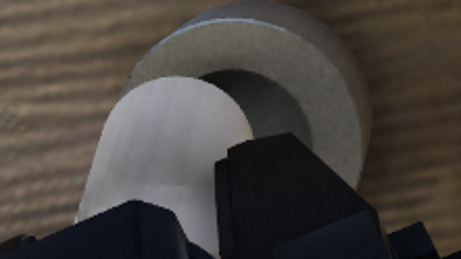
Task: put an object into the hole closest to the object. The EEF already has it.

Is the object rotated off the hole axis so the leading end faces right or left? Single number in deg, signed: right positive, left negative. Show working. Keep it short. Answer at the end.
Leading end at (177, 152)
30 mm back along its center line: (174, 200)
If it were straight, that would be at (140, 195)
The difference has a component of 33.4 px right
At about 5.75 px/mm, that's 33.4 / 5.75 = 5.8 mm
Its back end leans asin(5.8 / 30) = 11° that way, so its leading end points left
Answer: -11
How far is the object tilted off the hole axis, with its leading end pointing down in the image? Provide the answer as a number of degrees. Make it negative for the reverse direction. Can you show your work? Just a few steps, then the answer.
Leading end at (177, 152)
30 mm back along its center line: (174, 200)
If it were straight, that would be at (140, 195)
The difference has a component of 3.7 px down in the image
At about 5.67 px/mm, that's 3.7 / 5.67 = 0.7 mm
Its back end leans asin(0.7 / 30) = 1° that way, so its leading end points up in the image
Answer: -1
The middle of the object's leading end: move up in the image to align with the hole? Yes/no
No
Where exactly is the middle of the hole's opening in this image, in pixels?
(235, 145)
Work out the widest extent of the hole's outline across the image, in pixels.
155 px
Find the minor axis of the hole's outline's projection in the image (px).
147 px
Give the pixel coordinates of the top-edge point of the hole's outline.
(235, 69)
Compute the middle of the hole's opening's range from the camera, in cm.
25.0 cm
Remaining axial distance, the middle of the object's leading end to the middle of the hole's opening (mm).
17.0 mm
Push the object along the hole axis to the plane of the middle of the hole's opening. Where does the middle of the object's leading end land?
(194, 131)
